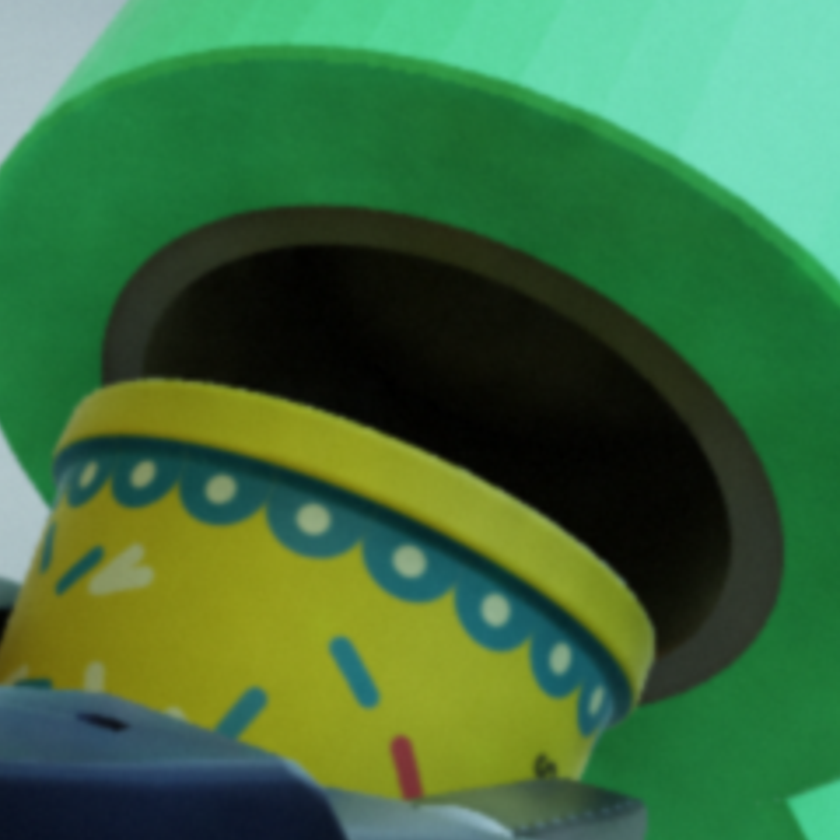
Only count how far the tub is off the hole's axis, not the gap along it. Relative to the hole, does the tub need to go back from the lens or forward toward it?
Back from the lens, 0.8 mm.

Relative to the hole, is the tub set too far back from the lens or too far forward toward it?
Too far forward toward the lens, 0.8 mm.

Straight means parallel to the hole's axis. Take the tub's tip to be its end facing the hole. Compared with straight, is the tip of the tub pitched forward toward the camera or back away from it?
The tip is pitched forward toward the camera.

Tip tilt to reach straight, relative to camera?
18° away from the camera.

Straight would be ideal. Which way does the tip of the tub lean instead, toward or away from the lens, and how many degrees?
Toward the lens, 18°

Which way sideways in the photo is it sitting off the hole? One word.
left

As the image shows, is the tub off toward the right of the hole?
No

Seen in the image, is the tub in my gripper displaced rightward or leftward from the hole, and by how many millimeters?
Leftward, 2.4 mm
